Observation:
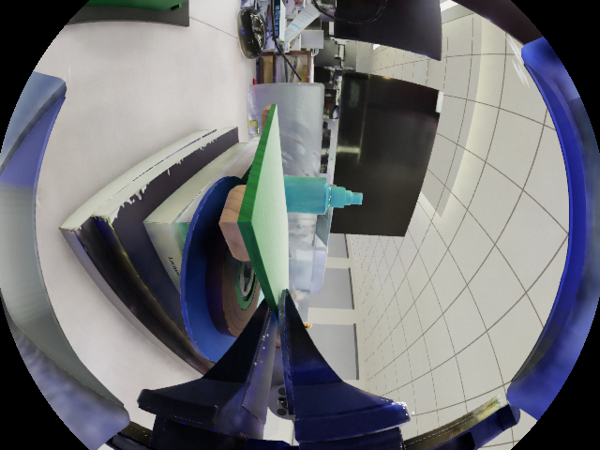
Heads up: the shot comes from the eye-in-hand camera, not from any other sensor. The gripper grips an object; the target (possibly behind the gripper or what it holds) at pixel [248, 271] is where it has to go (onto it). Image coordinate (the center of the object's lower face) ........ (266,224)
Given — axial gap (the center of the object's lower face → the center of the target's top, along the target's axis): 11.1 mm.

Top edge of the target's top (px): (254,205)
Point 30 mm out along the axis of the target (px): (291,275)
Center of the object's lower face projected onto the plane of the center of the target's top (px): (251,223)

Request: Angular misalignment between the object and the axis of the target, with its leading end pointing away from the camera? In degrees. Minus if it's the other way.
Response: -2

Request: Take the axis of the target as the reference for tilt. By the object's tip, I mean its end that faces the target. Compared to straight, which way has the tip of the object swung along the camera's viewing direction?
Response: Toward the camera

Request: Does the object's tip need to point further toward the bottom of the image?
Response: No

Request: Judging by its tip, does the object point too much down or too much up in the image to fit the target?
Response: down
